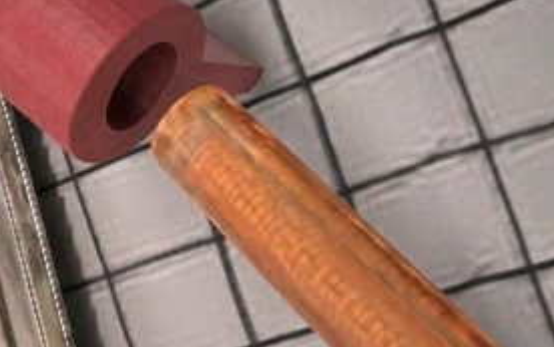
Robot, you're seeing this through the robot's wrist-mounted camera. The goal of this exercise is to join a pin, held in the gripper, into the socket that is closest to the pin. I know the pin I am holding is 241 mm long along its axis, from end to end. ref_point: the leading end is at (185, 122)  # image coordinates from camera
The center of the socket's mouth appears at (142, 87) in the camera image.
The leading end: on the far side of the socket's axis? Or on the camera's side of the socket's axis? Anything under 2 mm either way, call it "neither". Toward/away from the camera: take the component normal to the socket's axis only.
neither
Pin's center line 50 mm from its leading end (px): (325, 258)
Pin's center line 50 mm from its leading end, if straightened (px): (342, 245)
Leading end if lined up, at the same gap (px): (185, 121)
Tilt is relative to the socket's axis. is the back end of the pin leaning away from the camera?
no
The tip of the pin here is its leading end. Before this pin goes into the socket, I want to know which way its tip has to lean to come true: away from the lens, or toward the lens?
Toward the lens
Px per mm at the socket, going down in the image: 3.9
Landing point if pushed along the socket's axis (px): (141, 87)
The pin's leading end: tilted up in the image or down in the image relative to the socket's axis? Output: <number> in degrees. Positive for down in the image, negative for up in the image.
-5
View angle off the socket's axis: 64°
